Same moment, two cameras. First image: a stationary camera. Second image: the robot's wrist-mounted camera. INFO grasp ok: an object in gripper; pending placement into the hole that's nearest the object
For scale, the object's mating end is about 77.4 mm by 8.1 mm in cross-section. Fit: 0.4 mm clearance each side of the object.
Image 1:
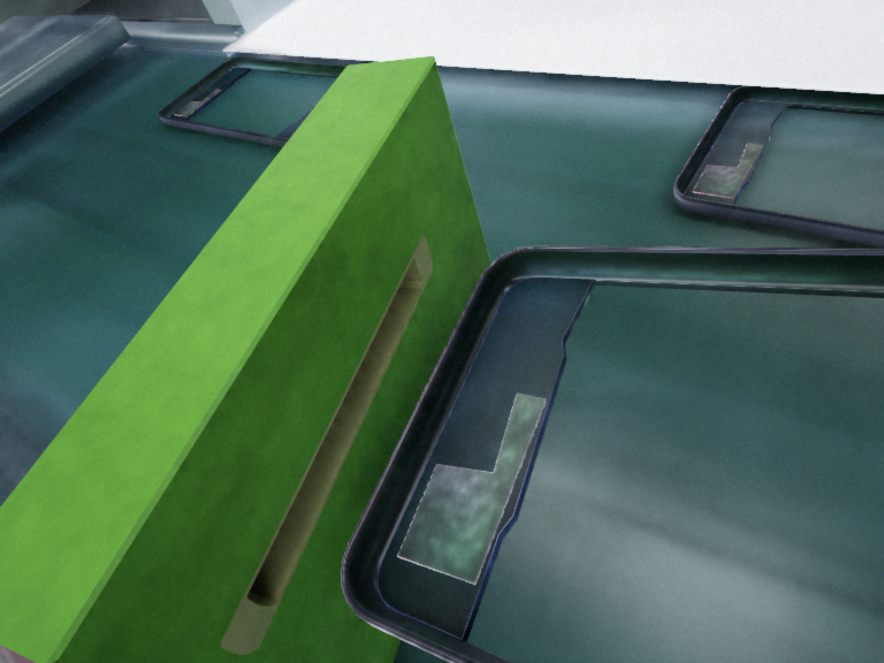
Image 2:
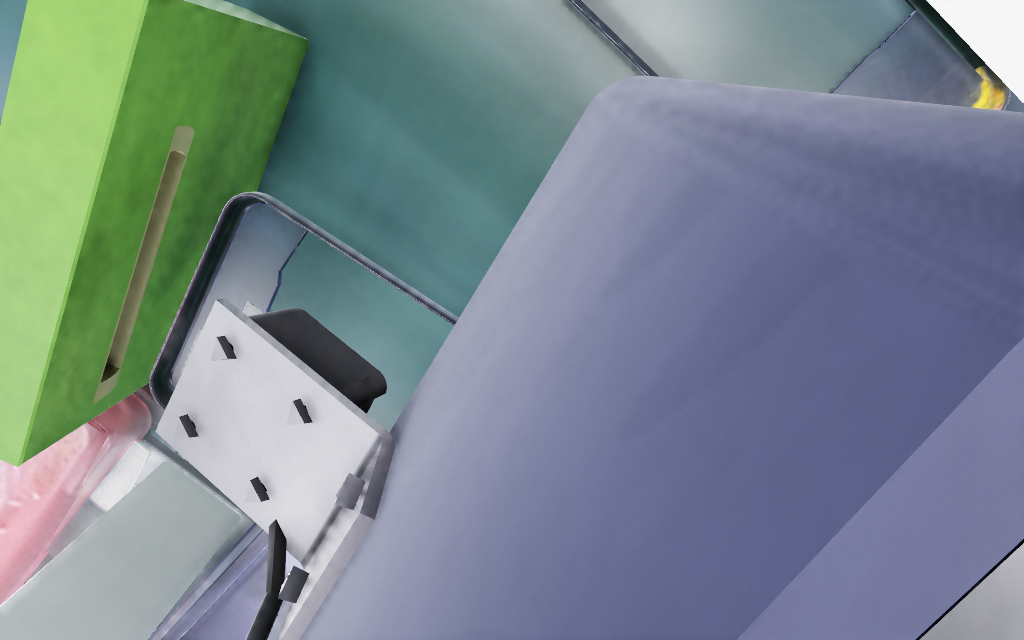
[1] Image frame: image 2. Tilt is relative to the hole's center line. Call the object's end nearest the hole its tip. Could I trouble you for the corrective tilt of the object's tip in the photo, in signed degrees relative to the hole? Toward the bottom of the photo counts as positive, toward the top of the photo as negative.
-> +8°

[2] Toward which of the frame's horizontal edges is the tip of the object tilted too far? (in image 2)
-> Toward the top edge

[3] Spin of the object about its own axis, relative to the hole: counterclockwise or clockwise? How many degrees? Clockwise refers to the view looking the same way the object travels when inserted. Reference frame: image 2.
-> Counterclockwise, 1°

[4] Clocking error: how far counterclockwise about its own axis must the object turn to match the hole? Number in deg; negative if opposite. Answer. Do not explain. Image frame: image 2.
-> -1

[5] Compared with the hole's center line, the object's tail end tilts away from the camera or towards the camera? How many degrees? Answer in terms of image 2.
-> Towards, 4°

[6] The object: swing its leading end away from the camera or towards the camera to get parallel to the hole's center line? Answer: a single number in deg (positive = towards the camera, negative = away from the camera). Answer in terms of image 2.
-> 4

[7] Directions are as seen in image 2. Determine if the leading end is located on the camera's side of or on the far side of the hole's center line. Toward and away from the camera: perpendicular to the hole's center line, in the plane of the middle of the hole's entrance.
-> Camera's side

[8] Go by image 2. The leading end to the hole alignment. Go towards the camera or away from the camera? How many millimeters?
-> Away, 4 mm
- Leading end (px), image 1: x=429, y=402
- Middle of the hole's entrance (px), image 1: x=353, y=408
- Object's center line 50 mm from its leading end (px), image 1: x=717, y=454
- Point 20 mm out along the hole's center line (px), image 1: x=443, y=423
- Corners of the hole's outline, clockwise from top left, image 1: x=413, y=257, x=424, y=284, x=272, y=613, x=245, y=598
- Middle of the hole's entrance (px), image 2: x=142, y=271
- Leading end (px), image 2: x=192, y=291
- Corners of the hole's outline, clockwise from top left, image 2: x=170, y=151, x=187, y=150, x=118, y=373, x=100, y=383
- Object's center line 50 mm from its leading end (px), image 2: x=332, y=383
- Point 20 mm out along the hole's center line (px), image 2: x=204, y=299
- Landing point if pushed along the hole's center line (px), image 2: x=138, y=266
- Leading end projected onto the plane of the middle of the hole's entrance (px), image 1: x=352, y=390

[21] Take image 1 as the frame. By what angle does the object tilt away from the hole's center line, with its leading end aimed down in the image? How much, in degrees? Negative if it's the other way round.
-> -1
